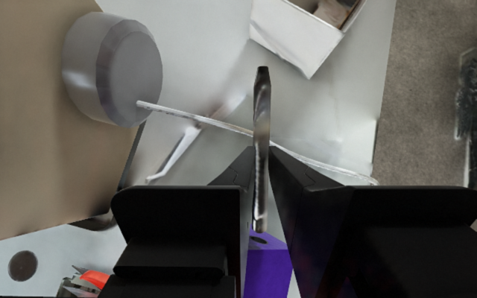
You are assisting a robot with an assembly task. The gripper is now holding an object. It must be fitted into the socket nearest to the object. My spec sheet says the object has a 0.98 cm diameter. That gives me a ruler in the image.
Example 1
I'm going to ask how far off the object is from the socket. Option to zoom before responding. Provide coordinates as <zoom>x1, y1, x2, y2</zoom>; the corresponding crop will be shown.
<zoom>210, 180, 310, 280</zoom>
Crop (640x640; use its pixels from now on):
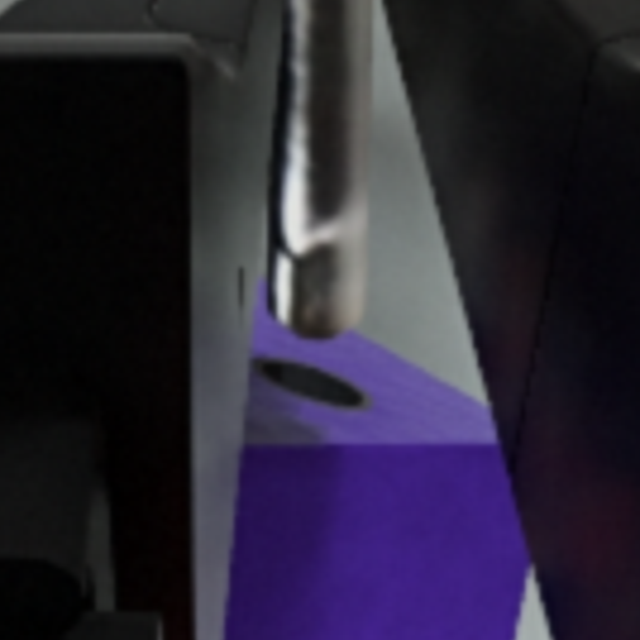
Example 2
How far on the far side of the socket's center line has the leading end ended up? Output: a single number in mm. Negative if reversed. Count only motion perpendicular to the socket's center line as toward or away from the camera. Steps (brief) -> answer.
Leading end at (314, 323), socket at (312, 382)
Gap along the axis ≈ 6.9 mm
Pushed straight in, it lands at (298, 392)
Its miss has a component of 13.9 px nearer to the camera
Scale that way ≈ 2.79 px/mm
Offset = 13.9 / 2.79 = 5.0 mm
=> -5.0
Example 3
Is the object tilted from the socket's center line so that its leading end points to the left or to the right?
Right
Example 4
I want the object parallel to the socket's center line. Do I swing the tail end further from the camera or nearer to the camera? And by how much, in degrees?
21° further
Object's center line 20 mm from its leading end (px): (318, 139)
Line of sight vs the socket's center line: 75°
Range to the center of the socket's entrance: 13.8 cm
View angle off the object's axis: 57°
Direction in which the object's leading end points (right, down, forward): [0.00, 0.99, 0.16]
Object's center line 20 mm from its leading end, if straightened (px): (362, 128)
